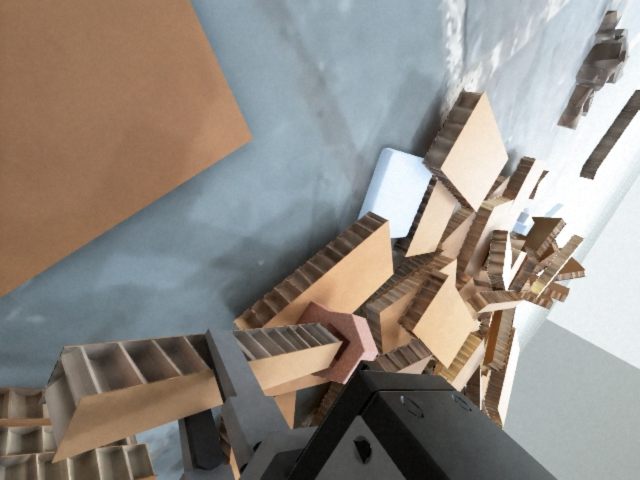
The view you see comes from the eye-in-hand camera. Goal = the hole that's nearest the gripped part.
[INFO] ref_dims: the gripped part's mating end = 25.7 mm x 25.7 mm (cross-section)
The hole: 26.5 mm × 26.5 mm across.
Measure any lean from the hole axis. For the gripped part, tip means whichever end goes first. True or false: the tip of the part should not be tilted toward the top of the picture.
True

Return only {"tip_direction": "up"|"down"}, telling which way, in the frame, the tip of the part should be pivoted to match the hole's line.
{"tip_direction": "down"}

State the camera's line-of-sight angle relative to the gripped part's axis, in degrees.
32°

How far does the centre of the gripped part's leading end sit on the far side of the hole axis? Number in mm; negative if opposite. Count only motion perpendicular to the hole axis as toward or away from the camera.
4

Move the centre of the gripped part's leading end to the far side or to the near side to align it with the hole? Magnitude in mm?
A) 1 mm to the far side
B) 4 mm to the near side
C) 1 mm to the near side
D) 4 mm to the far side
B

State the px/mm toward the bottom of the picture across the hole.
1.2

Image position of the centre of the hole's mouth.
(330, 344)

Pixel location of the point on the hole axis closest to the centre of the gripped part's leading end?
(327, 344)

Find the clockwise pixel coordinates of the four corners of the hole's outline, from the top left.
(329, 321), (350, 341), (332, 368), (312, 346)

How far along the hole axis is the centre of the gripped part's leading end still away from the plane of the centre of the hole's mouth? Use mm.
5 mm

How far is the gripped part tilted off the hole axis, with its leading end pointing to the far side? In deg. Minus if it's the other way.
1

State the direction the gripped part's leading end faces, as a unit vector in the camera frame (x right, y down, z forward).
[0.54, 0.18, 0.82]

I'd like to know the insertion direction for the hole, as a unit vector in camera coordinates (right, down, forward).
[0.54, 0.34, 0.77]

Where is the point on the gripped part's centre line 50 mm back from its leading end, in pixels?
(287, 352)

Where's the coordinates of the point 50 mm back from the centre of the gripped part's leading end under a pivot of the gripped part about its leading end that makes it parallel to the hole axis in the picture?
(287, 339)

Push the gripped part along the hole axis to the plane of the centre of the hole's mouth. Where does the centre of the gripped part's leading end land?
(327, 344)
